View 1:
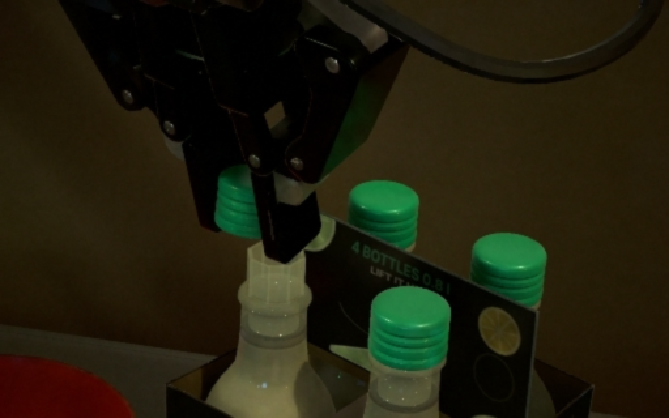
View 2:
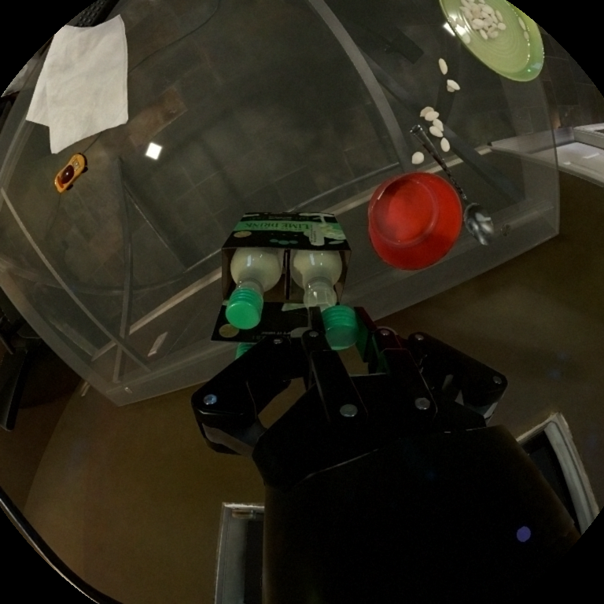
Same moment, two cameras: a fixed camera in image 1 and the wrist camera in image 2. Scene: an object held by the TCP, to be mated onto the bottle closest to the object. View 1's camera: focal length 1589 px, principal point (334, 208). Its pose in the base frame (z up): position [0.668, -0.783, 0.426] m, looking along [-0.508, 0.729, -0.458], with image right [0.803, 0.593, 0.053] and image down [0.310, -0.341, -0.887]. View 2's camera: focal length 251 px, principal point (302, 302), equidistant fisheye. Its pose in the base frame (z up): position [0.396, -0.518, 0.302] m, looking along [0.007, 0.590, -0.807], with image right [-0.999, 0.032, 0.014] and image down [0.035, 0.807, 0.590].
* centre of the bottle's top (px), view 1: (276, 253)
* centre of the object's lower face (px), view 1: (252, 224)
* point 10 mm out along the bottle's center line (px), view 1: (277, 227)
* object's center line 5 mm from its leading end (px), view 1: (253, 211)
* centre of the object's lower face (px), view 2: (336, 318)
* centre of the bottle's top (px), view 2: (321, 313)
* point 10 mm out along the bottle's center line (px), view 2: (323, 322)
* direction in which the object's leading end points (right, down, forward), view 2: [-0.02, -0.67, 0.74]
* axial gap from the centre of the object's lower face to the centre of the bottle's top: 8.5 mm
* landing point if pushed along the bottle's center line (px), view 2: (335, 310)
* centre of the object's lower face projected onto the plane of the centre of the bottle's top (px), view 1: (251, 246)

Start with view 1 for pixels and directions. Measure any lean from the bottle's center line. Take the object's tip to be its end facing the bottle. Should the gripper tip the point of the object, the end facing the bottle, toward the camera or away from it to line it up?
Away from it

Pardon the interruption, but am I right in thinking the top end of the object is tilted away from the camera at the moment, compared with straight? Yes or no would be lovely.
Yes

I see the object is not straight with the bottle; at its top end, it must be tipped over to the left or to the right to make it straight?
It must be tipped to the left.

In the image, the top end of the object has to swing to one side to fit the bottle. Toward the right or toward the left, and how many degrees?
Toward the left, 3.6°

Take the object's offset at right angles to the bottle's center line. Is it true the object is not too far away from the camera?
No

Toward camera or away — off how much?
4.2 mm away from the camera.

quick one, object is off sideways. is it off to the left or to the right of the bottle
to the left

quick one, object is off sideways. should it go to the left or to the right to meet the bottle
to the right
